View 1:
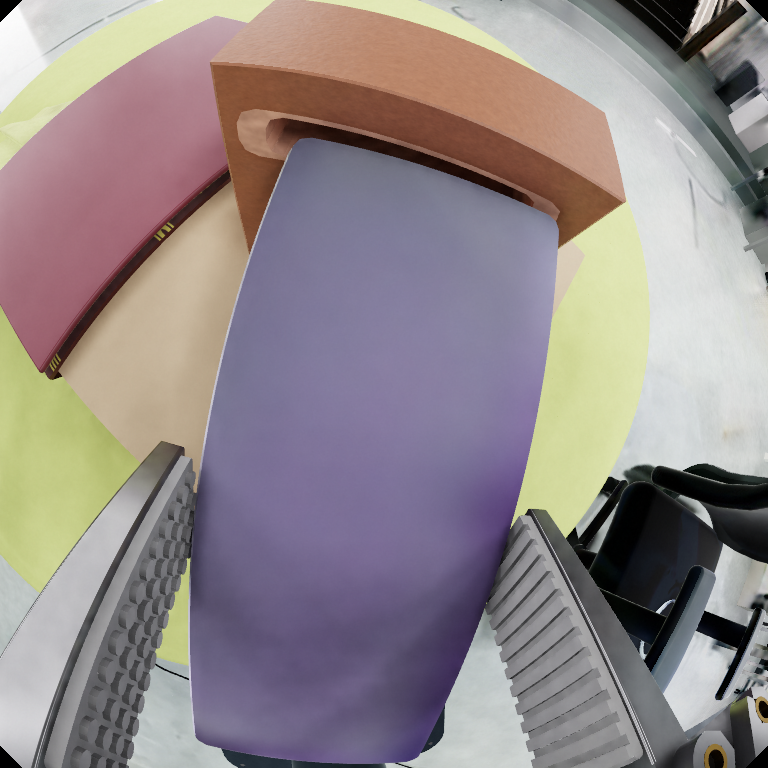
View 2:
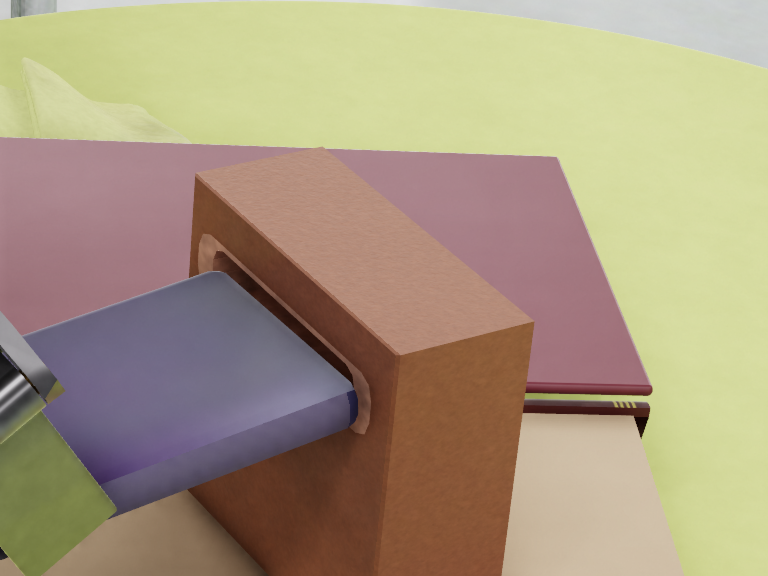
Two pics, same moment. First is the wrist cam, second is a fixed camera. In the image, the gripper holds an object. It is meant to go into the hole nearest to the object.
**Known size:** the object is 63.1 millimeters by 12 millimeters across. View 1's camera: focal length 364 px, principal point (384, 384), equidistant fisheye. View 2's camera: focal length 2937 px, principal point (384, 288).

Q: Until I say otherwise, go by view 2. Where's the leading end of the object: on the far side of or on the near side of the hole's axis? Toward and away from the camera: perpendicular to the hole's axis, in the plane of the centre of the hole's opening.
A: Near side

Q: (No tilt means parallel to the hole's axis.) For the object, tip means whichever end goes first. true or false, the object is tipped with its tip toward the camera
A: true

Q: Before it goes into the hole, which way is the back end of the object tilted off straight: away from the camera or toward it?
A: The back end is tilted 3° away from the camera.

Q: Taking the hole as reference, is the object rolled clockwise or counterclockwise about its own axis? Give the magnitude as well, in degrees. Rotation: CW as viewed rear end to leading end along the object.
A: Counterclockwise, 1°

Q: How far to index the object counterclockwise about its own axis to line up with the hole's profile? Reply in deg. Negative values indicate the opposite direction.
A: -1

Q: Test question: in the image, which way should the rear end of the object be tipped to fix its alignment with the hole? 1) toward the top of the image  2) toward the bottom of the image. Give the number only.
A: 1

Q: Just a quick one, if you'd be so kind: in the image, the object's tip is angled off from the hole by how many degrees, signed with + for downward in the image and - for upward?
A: -6°
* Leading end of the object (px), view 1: (433, 177)
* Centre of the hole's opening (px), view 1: (402, 167)
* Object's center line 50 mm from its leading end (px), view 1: (385, 400)
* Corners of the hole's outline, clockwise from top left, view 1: (264, 114), (541, 201), (513, 227), (267, 153)
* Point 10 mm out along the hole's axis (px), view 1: (394, 199)
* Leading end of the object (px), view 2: (291, 341)
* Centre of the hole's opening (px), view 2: (280, 330)
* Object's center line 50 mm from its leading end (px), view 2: (98, 411)
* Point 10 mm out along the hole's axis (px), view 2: (243, 339)
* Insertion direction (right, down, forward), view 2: [0.84, -0.20, 0.50]
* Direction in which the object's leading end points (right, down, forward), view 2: [0.84, -0.30, 0.45]
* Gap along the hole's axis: 1 mm
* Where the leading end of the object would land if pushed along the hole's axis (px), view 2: (296, 340)
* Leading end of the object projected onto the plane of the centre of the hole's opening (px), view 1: (434, 173)
